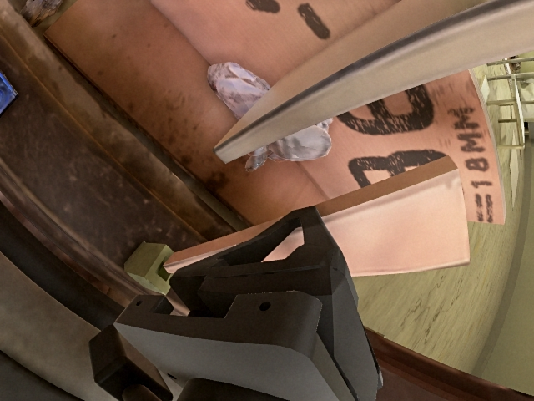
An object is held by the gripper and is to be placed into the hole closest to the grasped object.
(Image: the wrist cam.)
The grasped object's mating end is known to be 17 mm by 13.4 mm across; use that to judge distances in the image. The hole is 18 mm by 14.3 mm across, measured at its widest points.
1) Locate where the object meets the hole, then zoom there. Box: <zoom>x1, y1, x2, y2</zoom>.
<zoom>120, 200, 220, 300</zoom>
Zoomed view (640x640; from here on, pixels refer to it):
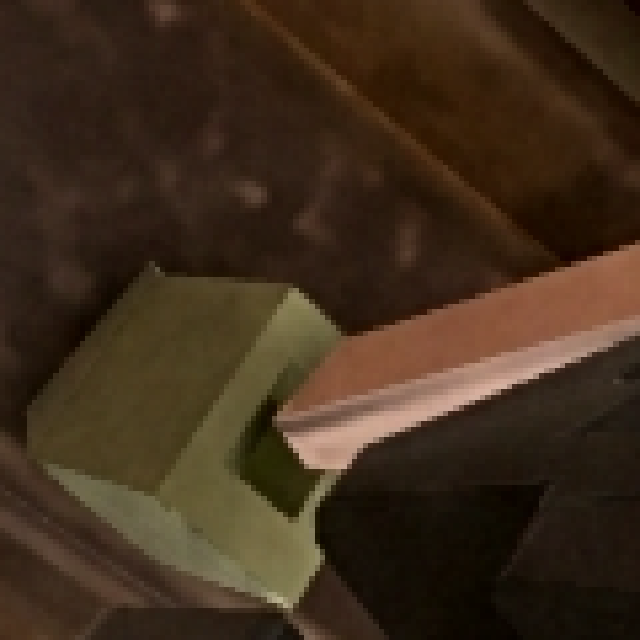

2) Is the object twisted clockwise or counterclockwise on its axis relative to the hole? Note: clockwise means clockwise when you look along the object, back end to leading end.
Clockwise

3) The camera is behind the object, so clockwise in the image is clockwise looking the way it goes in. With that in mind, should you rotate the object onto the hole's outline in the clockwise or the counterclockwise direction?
Rotate it in the counterclockwise direction.

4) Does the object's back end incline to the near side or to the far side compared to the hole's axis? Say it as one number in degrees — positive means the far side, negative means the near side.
4.2

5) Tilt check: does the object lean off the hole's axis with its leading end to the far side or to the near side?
Near side

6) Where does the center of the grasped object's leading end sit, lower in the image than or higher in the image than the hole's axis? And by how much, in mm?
6 mm higher

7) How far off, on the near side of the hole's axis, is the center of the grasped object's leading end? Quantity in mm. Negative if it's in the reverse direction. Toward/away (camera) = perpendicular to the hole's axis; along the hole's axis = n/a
-1

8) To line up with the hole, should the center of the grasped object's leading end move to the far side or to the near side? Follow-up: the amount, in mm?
1 mm to the near side

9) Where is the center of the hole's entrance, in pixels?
(291, 441)

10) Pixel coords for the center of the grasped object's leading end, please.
(324, 403)

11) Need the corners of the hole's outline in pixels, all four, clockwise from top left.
(291, 357), (357, 419), (293, 523), (222, 463)

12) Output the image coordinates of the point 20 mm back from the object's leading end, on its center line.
(420, 392)

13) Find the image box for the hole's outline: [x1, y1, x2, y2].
[222, 357, 357, 523]

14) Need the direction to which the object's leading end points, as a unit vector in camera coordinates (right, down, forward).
[-0.85, 0.22, 0.48]

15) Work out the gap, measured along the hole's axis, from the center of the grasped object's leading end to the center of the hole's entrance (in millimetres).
5

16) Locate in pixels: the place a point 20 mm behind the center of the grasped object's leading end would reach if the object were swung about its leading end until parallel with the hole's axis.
(409, 416)

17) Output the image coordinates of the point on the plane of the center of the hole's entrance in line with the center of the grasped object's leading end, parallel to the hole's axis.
(303, 399)
